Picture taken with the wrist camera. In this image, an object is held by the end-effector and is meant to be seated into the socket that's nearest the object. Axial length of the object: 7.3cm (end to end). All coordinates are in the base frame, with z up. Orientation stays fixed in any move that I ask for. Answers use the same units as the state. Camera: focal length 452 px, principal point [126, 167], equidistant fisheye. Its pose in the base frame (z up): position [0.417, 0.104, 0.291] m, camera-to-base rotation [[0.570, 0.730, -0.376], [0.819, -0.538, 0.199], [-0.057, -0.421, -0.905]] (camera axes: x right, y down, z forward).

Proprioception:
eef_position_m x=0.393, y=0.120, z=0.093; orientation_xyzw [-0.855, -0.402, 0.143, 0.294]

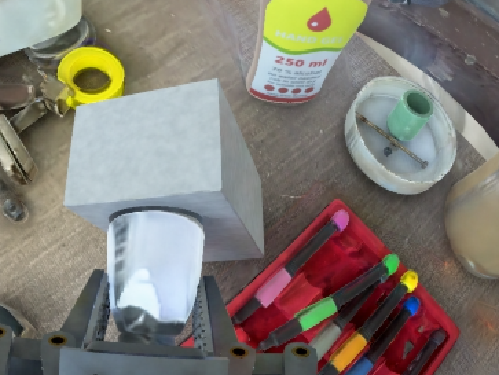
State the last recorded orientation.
[-0.855, -0.402, 0.143, 0.294]
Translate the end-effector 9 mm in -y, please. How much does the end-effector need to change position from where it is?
x=0.000, y=-0.009, z=0.000
